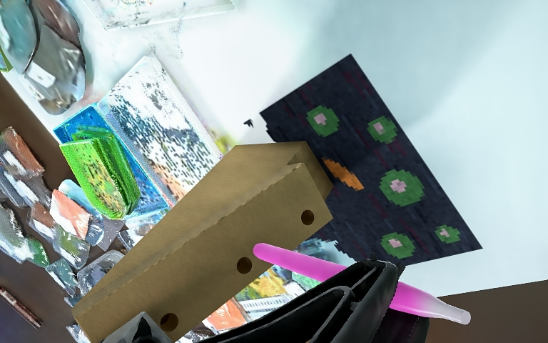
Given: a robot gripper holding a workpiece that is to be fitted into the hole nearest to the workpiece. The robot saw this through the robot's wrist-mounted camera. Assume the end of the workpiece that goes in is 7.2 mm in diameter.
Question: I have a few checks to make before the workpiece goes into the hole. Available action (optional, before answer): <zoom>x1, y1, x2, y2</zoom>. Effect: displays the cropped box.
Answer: <zoom>190, 200, 300, 310</zoom>
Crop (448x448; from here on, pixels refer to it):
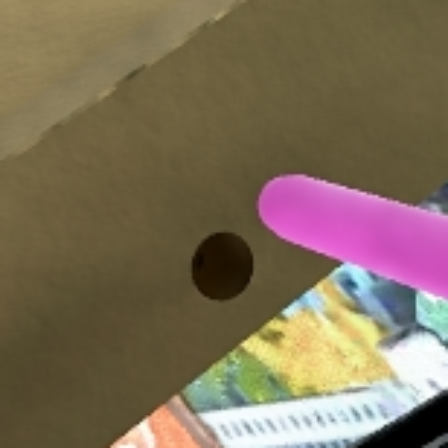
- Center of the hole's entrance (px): (222, 266)
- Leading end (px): (283, 203)
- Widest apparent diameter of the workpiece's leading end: 59 px
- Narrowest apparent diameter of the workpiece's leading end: 53 px
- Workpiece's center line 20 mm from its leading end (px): (354, 226)
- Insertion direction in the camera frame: [-0.47, 0.08, 0.88]
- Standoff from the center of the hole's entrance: 31.1 mm
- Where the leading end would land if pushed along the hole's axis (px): (174, 185)
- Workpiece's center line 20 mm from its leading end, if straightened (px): (369, 218)

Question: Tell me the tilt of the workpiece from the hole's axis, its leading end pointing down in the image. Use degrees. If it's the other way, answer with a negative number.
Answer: -3

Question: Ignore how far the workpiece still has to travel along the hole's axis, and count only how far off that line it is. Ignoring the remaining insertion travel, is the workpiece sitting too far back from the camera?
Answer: No.

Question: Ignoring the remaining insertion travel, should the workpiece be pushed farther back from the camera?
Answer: Yes.

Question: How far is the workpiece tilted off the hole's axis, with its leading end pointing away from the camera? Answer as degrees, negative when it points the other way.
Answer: 4

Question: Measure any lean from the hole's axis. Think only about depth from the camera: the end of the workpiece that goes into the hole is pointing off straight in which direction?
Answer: Away from the camera
